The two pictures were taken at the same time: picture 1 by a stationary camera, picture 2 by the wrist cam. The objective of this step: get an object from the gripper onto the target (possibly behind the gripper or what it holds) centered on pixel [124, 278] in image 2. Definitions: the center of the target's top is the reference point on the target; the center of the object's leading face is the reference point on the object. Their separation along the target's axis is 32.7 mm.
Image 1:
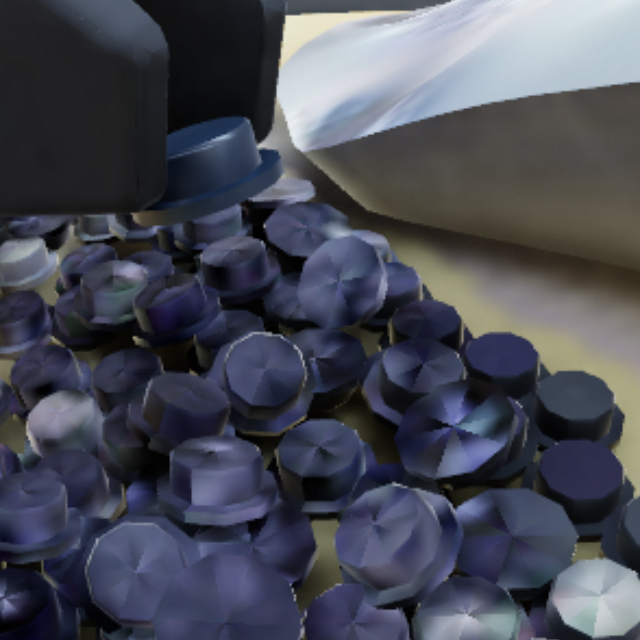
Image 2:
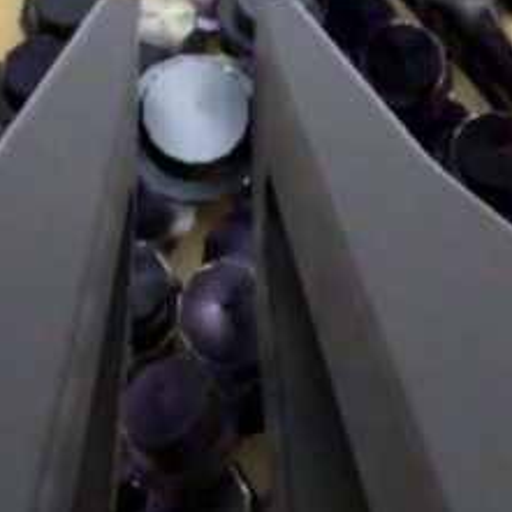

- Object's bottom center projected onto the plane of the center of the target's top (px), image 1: (263, 466)
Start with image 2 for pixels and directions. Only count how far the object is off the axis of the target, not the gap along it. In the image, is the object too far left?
No
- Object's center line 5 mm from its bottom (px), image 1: (191, 135)
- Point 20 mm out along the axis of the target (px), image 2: (128, 174)
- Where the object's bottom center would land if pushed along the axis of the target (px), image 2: (177, 310)
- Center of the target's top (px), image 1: (318, 445)
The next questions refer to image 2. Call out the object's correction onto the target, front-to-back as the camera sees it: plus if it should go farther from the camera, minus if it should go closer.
+3.1 mm
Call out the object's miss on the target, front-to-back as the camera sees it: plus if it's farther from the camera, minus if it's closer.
-3.1 mm
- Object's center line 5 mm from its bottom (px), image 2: (195, 109)
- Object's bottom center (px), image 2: (193, 130)
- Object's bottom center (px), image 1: (208, 191)
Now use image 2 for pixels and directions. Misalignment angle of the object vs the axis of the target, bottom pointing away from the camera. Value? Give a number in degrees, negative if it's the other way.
+13
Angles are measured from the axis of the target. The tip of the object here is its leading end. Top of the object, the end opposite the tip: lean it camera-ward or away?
Away
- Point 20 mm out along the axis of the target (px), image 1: (296, 295)
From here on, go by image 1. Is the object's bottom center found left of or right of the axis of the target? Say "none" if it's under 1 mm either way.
Left
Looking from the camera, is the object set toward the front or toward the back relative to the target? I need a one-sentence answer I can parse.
It is set toward the front.
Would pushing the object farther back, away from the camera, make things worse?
No
